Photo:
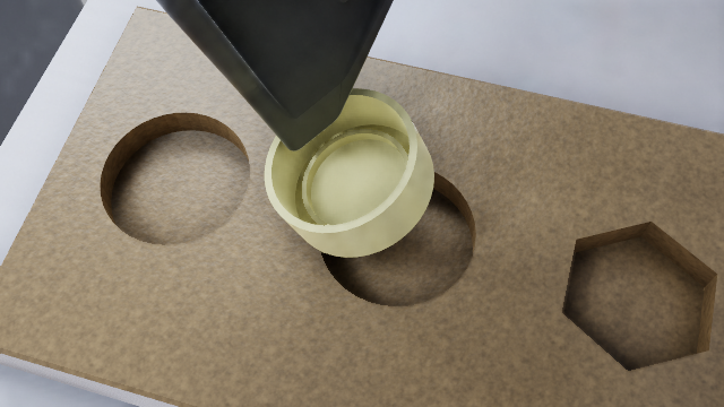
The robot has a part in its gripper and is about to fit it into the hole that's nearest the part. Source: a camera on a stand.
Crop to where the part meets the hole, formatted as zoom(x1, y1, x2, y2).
zoom(260, 10, 590, 340)
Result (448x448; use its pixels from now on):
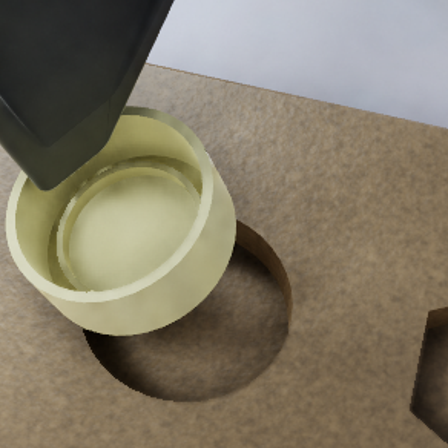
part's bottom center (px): x=137, y=241
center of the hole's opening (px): x=185, y=300
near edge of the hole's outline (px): x=190, y=402
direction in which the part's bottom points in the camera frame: [0.33, 0.42, 0.84]
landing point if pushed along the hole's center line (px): x=139, y=268
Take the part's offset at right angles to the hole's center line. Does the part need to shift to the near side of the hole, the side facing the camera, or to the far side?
near
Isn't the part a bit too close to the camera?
No
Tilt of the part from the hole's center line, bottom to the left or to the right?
right
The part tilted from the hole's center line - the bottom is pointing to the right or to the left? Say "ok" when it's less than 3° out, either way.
right
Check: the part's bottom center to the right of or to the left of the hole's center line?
left
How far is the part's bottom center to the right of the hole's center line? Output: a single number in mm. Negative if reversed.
-6.9
